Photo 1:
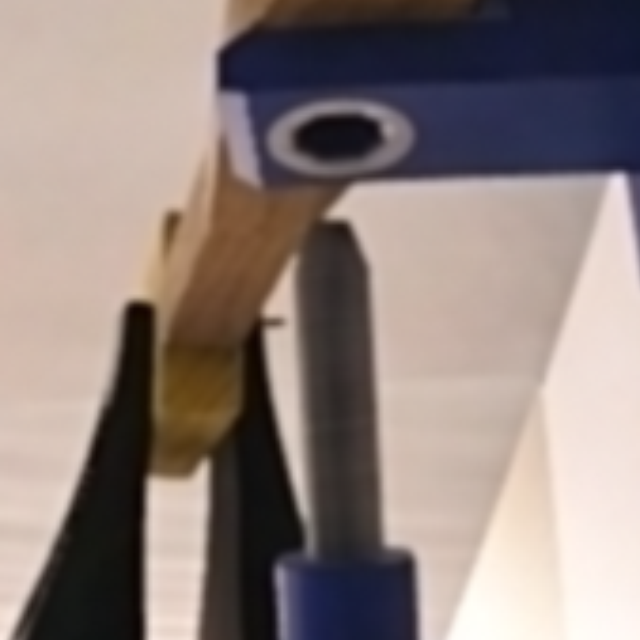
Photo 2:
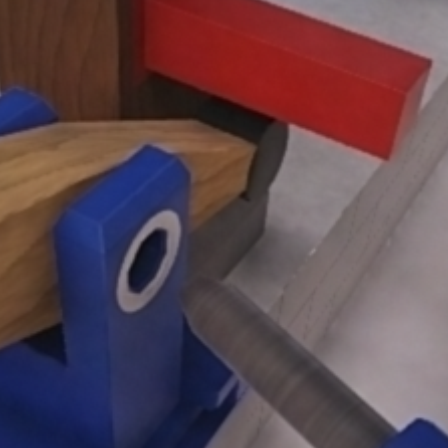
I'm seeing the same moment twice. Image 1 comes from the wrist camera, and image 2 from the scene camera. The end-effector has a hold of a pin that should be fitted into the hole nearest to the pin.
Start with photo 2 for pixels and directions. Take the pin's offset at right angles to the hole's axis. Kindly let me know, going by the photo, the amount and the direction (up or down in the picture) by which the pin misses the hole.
Down, 0.8 mm
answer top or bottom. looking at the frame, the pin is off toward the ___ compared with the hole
bottom
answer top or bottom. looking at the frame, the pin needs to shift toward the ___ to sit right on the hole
top
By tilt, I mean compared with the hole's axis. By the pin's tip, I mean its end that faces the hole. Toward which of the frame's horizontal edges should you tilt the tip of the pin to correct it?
Toward the bottom edge
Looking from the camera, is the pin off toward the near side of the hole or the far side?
Near side
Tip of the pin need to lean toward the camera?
Yes
